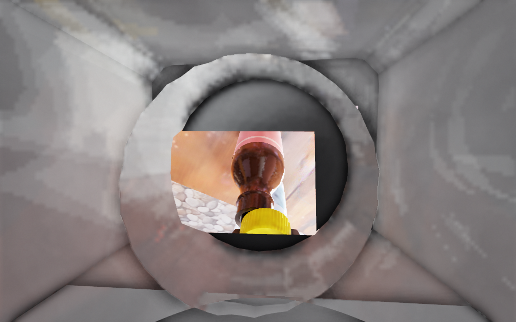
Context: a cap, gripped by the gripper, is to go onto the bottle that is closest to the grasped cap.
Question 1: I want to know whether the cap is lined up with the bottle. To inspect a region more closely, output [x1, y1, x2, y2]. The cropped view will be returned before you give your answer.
[190, 160, 310, 280]
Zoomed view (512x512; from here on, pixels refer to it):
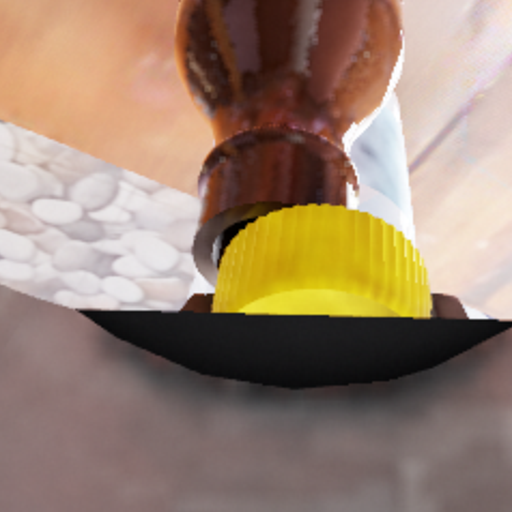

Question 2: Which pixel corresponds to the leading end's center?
x=323, y=282

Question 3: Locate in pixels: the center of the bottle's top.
x=273, y=257

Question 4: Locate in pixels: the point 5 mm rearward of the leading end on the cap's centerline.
x=322, y=310

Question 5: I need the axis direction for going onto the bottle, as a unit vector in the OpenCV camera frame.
[0.04, -0.56, 0.83]

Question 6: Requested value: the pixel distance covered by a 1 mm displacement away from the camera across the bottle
4.2

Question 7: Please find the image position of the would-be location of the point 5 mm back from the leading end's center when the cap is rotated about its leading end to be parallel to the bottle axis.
x=322, y=312

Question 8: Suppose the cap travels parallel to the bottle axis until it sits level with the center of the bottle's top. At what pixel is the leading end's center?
x=323, y=258

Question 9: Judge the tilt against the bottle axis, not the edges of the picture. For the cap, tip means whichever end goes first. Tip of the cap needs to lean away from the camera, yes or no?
No

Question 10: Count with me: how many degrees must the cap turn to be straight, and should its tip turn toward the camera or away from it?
6 degrees, toward the camera.

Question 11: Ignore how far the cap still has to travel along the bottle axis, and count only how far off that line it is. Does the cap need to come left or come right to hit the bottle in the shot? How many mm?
Left, 7.6 mm

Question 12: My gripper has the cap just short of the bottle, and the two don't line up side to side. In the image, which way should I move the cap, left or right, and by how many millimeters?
Left, 7.6 mm

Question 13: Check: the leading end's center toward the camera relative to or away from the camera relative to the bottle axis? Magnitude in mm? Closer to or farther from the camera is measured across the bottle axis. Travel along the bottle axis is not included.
toward, 0.4 mm
